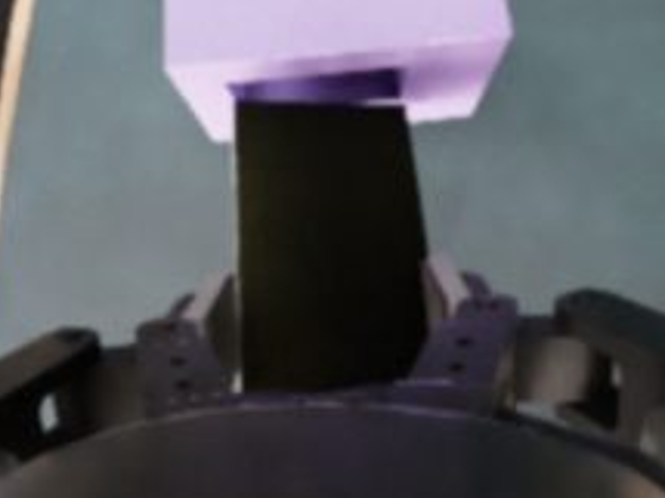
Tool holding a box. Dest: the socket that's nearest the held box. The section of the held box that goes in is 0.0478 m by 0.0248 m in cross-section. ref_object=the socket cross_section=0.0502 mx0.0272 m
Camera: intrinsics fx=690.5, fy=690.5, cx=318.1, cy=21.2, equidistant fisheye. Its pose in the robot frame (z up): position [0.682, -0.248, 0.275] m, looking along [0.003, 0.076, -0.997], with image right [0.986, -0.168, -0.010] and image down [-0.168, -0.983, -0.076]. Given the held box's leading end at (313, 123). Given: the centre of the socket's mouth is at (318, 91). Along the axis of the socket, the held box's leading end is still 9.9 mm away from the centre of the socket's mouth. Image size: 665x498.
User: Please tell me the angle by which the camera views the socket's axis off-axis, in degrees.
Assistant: 70 degrees
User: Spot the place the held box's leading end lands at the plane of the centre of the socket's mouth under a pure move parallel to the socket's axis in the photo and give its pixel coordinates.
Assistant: (311, 91)
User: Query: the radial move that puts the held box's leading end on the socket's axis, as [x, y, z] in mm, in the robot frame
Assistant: [2.1, -0.4, -0.7]
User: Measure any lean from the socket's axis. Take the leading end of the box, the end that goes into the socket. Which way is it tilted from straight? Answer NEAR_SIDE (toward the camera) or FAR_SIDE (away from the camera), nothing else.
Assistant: FAR_SIDE
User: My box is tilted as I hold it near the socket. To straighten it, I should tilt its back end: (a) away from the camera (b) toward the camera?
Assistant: a
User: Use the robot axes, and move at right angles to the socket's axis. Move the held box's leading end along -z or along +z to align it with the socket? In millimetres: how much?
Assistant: Unclear from this view: somewhere between 11.0 mm -z and 1.0 mm +z. I'd look again from closer, or from another side.
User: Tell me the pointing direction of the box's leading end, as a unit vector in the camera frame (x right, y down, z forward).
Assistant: [-0.07, -0.80, 0.59]
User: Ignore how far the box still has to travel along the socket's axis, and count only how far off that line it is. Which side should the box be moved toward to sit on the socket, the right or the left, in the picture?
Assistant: right
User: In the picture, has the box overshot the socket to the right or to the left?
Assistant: It has overshot to the left.
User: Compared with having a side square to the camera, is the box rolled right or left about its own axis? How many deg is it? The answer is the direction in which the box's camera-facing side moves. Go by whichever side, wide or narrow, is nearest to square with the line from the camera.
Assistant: Right, 12 degrees
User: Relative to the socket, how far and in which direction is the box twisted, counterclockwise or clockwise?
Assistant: It's twisted 14° clockwise.
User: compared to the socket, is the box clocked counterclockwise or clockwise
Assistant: clockwise
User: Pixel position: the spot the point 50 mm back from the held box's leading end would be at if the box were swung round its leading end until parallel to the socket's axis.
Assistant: (330, 299)
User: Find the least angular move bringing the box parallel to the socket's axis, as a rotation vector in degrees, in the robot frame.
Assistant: [11, 0, 1]
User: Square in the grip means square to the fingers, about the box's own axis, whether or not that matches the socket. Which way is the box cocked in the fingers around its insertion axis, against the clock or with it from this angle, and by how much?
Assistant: With the clock, 14°
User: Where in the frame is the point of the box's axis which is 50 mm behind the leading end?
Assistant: (326, 294)
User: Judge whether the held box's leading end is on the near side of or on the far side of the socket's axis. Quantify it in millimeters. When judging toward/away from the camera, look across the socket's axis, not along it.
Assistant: Unclear from this view: probably between 11.0 mm to the near side and 1.0 mm to the far side. I'd look again from closer, or from another side.
